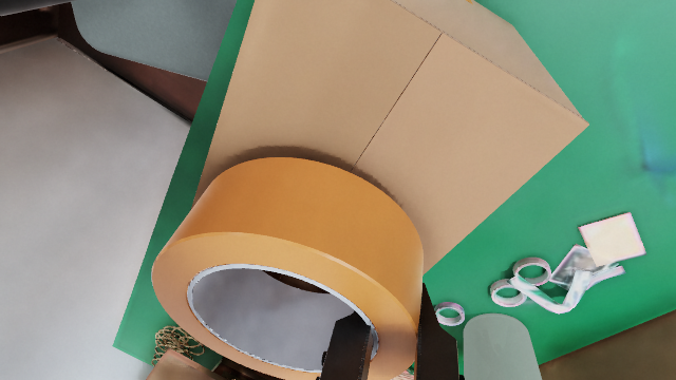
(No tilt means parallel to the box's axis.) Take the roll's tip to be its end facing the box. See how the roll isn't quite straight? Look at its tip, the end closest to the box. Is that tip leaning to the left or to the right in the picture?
Left
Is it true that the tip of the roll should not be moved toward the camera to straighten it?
Yes
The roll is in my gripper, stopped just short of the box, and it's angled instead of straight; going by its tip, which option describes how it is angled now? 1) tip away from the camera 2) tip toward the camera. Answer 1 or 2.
2
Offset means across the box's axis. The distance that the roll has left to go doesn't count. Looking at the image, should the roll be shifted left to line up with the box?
Yes
